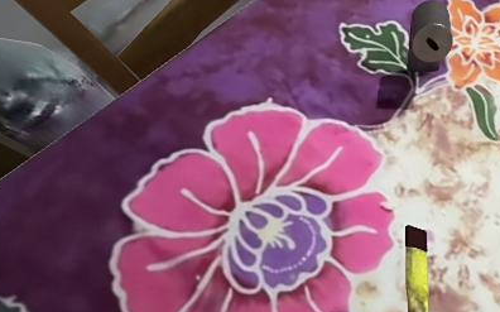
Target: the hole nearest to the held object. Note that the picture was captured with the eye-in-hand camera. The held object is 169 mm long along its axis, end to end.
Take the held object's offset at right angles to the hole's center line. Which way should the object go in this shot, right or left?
It should go right.
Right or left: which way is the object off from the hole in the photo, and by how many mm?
Left, 13.8 mm
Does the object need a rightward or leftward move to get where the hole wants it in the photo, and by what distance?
Rightward, 13.8 mm
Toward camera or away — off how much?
8.1 mm toward the camera.
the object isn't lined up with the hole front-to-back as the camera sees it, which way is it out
forward, toward the camera
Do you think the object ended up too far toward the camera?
Yes
